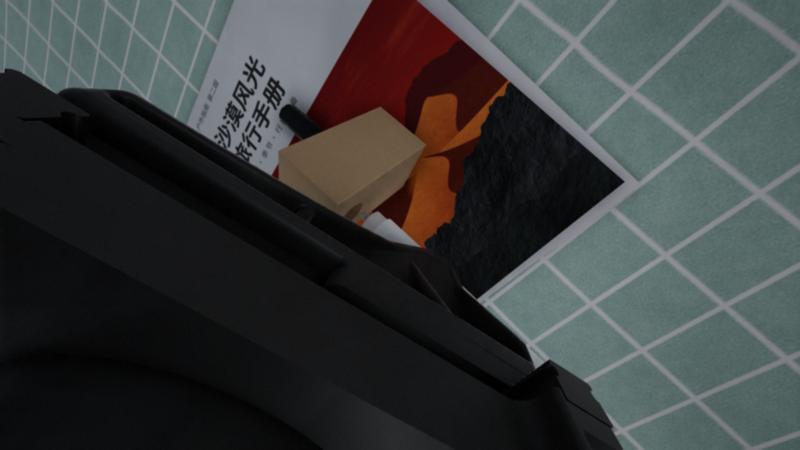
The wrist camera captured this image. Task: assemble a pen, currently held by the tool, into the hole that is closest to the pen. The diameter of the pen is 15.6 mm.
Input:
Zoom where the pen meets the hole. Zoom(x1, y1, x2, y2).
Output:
zoom(310, 170, 410, 270)
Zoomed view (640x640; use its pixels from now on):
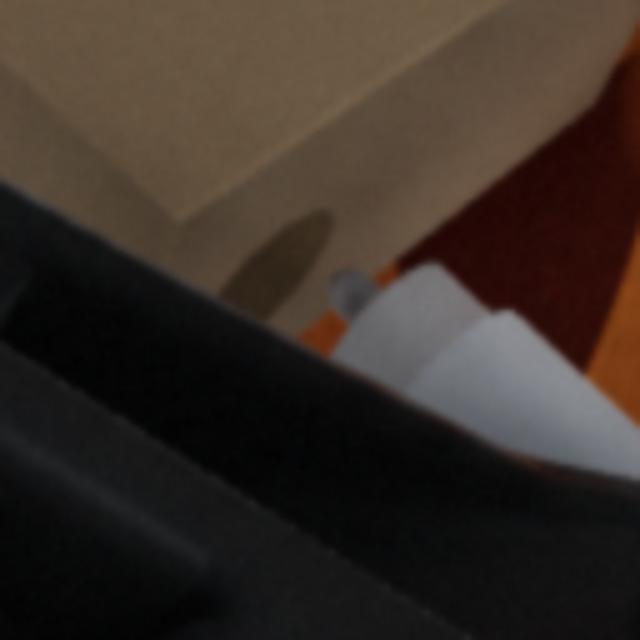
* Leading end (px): (333, 275)
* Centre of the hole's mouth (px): (262, 287)
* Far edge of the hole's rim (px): (282, 304)
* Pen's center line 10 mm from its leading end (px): (419, 356)
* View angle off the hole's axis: 74 degrees
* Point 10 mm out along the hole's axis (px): (352, 370)
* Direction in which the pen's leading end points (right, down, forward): [-0.72, -0.66, 0.22]
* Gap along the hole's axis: 3.2 mm
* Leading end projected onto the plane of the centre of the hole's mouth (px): (305, 250)

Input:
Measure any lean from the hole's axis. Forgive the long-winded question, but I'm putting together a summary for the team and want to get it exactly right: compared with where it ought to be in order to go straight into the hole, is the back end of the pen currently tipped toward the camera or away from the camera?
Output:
Toward

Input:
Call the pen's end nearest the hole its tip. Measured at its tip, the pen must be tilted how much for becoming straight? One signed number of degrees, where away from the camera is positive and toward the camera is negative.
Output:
-6°

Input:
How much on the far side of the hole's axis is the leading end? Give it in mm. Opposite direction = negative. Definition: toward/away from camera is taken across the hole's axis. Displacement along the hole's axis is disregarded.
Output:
1.8

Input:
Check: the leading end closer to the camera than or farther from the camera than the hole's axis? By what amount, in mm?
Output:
1.8 mm farther
